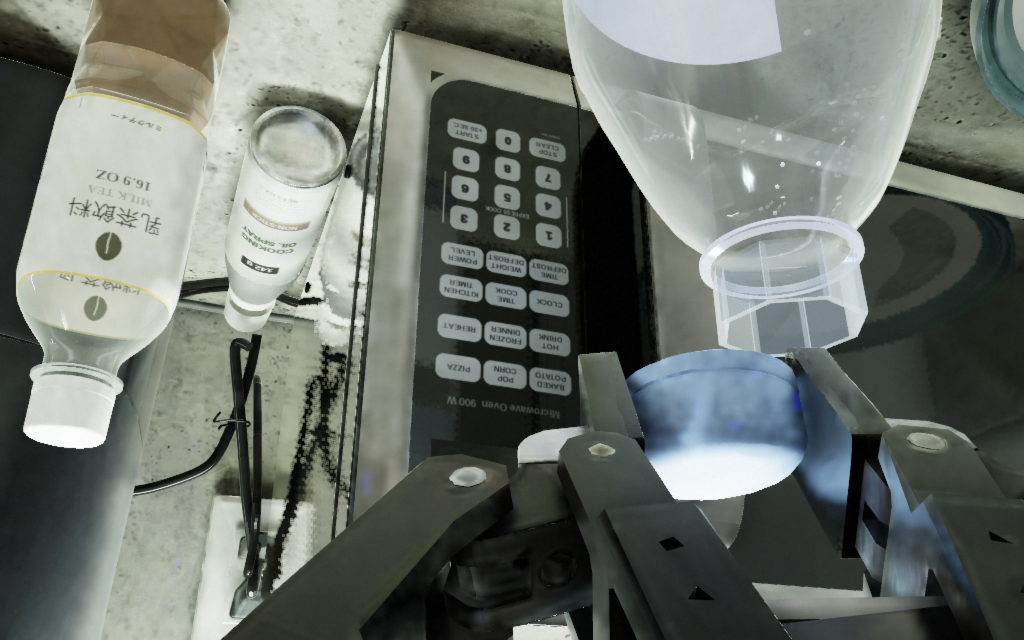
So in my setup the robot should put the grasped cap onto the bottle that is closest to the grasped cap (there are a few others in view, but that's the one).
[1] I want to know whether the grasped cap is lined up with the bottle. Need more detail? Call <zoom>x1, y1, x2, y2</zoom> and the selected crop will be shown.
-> <zoom>340, 50, 930, 640</zoom>
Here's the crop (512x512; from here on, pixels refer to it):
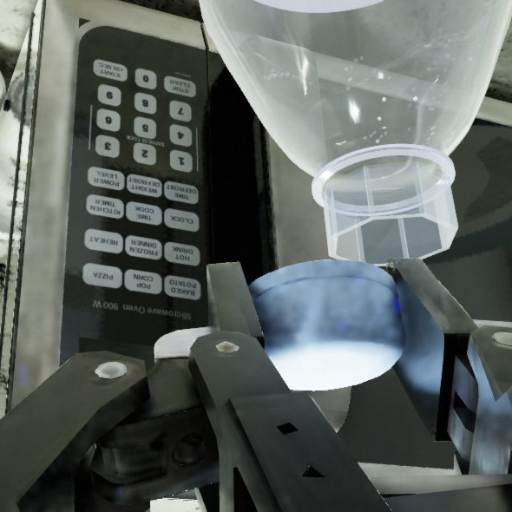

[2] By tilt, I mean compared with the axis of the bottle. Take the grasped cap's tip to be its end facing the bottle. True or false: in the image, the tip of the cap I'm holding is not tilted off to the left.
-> False

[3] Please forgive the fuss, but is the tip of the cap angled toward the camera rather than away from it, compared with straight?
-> No

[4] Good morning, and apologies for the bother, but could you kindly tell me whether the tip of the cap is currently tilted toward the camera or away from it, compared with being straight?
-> Away

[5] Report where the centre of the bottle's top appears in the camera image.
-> [391, 242]

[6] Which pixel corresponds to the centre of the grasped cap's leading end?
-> [315, 296]

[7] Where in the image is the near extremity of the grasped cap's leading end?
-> [306, 258]

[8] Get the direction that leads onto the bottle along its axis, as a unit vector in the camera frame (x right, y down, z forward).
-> [0.01, -0.90, 0.43]

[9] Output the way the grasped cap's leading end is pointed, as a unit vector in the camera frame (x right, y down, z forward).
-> [-0.02, -0.85, 0.53]

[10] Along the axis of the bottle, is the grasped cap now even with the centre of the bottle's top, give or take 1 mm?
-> no

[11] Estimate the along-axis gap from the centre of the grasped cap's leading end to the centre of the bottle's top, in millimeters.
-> 11

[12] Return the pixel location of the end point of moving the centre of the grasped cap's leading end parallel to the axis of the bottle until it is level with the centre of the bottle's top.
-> [311, 249]

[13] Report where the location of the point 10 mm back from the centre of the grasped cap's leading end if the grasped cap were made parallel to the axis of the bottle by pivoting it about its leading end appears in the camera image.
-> [319, 342]

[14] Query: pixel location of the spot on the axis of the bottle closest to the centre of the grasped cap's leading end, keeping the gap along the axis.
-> [397, 290]
